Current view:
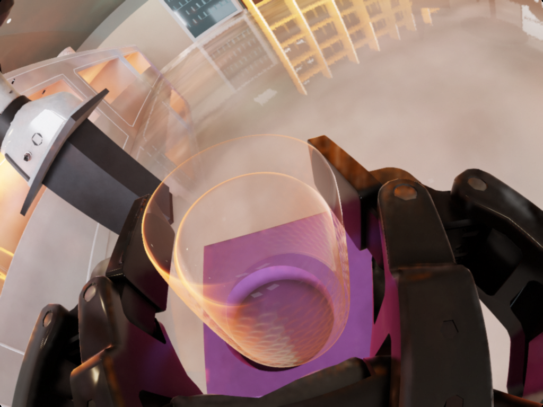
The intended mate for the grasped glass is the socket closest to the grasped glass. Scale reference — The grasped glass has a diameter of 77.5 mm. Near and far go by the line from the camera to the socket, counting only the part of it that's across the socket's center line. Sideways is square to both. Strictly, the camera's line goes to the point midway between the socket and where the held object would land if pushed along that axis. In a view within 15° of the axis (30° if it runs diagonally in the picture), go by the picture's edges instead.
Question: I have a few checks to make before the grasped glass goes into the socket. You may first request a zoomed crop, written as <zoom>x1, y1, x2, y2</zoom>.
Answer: <zoom>160, 110, 440, 390</zoom>
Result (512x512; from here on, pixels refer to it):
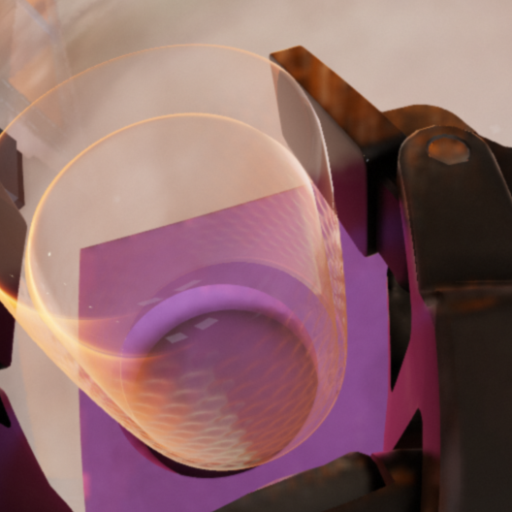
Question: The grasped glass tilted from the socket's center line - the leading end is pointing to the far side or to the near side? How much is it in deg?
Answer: Far side, 1.1°
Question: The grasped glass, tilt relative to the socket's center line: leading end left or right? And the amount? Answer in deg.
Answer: Left, 0.6°
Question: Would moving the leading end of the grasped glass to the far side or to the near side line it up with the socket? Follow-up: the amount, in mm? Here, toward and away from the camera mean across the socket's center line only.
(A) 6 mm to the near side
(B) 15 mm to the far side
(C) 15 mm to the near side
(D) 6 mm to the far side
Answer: D
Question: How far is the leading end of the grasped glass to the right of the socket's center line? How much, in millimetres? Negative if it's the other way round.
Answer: +8
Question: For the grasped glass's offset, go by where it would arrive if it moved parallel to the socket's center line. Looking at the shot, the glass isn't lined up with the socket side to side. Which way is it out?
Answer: Right
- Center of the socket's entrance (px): (209, 374)
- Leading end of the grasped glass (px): (226, 354)
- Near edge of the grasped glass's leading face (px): (290, 451)
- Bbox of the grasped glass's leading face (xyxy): [115, 257, 346, 469]
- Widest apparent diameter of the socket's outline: 210 px
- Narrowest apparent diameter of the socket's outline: 189 px
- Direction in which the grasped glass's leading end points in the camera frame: [0.21, 0.70, 0.68]
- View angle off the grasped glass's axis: 23.0°
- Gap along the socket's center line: 20 mm
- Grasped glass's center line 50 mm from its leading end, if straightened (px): (185, 276)
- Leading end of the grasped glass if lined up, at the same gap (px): (196, 354)
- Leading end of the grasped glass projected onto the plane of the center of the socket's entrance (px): (236, 374)
